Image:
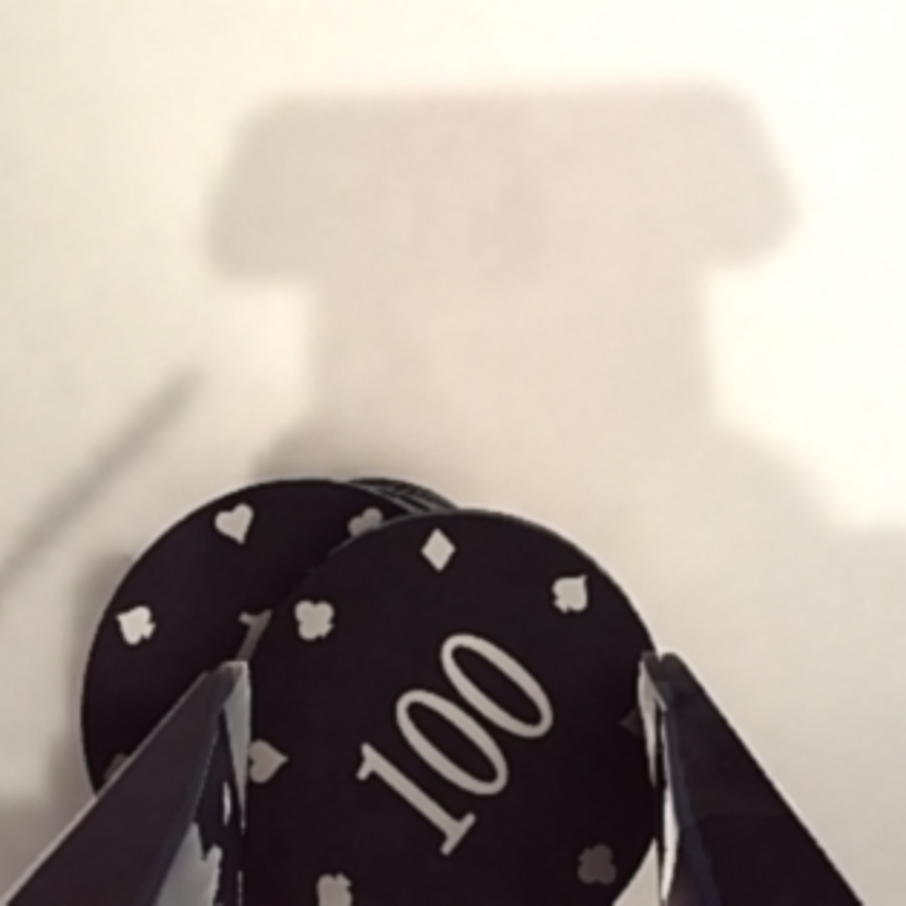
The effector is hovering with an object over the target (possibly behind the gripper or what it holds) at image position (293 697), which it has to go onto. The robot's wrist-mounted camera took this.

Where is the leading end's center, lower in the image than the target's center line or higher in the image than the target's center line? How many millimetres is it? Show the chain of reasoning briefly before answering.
Leading end at (456, 728), target at (293, 697)
Gap along the axis ≈ 2.0 mm
Pushed straight on, it lands at (457, 722)
Its miss has a component of 25.9 px toward the bottom of the picture
Scale that way ≈ 11.79 px/mm
Offset = 25.9 / 11.79 = 2.2 mm
Answer: 2.2 mm lower
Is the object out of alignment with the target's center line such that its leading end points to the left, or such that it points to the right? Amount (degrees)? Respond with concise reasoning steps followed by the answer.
Leading end at (456, 728)
10 mm back along its center line: (448, 775)
If it were straight, that would be at (450, 762)
The difference has a component of 1.6 px to the left
At about 12.38 px/mm, that's 1.6 / 12.38 = 0.1 mm
Its back end leans asin(0.1 / 10) = 1° that way, so its leading end points to the right
Answer: 1° right
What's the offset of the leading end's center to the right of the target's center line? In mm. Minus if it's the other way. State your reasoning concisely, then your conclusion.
Leading end at (456, 728), target at (293, 697)
Gap along the axis ≈ 2.0 mm
Pushed straight on, it lands at (457, 722)
Its miss has a component of 164.3 px to the right
Scale that way ≈ 10.97 px/mm
Offset = 164.3 / 10.97 = 15.0 mm
Answer: +15.0
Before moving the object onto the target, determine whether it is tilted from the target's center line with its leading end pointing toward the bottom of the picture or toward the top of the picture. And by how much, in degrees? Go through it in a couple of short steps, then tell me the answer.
Leading end at (456, 728)
10 mm back along its center line: (448, 775)
If it were straight, that would be at (450, 762)
The difference has a component of 12.6 px toward the bottom of the picture
At about 13.45 px/mm, that's 12.6 / 13.45 = 0.9 mm
Its back end leans asin(0.9 / 10) = 5° that way, so its leading end points toward the top of the picture
Answer: 5° up
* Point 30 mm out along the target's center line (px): (207, 813)
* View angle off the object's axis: 20°
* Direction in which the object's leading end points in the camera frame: [-0.01, 0.11, 0.99]
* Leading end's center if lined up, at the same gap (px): (289, 702)
